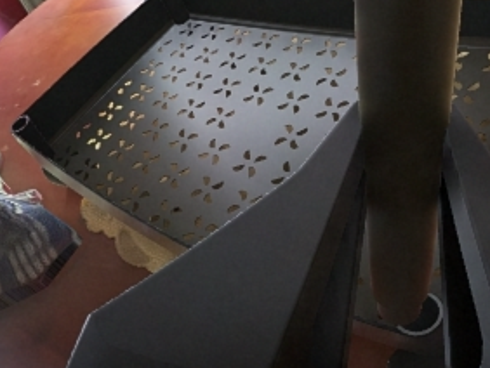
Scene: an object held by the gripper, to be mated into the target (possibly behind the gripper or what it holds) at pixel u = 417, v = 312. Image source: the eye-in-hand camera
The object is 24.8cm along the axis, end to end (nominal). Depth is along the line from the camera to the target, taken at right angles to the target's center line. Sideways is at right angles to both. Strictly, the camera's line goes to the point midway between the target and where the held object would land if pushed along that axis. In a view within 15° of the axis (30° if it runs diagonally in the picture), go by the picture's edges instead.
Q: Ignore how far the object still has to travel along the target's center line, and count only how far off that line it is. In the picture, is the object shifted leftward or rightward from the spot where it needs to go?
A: It's shifted leftward.
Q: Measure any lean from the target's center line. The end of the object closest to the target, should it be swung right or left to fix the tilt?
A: It should be swung right.
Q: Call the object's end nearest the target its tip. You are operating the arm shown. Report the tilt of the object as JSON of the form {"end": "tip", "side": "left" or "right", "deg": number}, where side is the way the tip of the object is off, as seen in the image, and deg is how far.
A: {"end": "tip", "side": "left", "deg": 13.5}
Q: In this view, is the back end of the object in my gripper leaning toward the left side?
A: No
